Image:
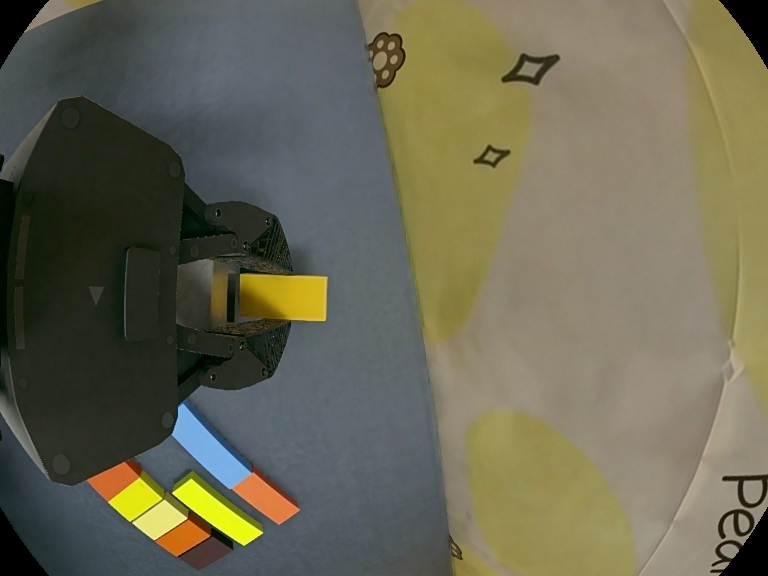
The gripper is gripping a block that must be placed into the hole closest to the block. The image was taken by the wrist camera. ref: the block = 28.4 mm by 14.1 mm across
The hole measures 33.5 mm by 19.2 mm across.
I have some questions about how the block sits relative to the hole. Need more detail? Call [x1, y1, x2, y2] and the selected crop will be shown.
[210, 240, 350, 380]
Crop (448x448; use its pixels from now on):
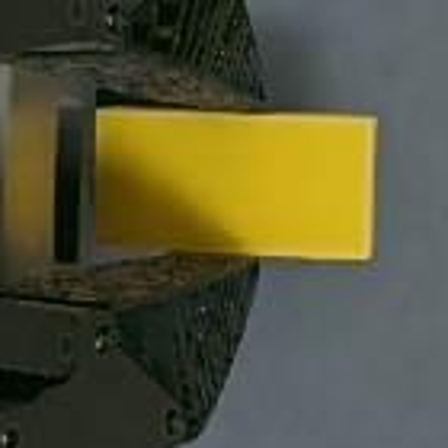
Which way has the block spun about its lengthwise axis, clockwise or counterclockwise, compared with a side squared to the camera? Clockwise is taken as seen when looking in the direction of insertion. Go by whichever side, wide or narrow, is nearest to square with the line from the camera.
Counterclockwise
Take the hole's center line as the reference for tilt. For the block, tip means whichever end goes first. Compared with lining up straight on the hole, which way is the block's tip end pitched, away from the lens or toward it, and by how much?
Away from the lens, 4°
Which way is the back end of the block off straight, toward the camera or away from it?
Toward the camera, by 4°.
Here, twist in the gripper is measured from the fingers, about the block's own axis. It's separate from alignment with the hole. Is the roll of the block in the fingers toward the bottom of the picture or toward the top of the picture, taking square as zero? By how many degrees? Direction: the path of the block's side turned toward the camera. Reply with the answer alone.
Down, 5°
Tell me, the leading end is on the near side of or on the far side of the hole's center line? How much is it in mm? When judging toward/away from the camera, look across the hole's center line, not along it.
Hard to tell from this view: probably between 4.0 mm to the far side and 15.0 mm to the far side. A closer look or another angle would help.
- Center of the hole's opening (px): (68, 188)
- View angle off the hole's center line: 74°
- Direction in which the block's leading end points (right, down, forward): [-0.99, -0.04, -0.14]
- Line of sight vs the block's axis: 72°
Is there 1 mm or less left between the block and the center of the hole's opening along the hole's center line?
No
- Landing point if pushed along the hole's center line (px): (76, 173)
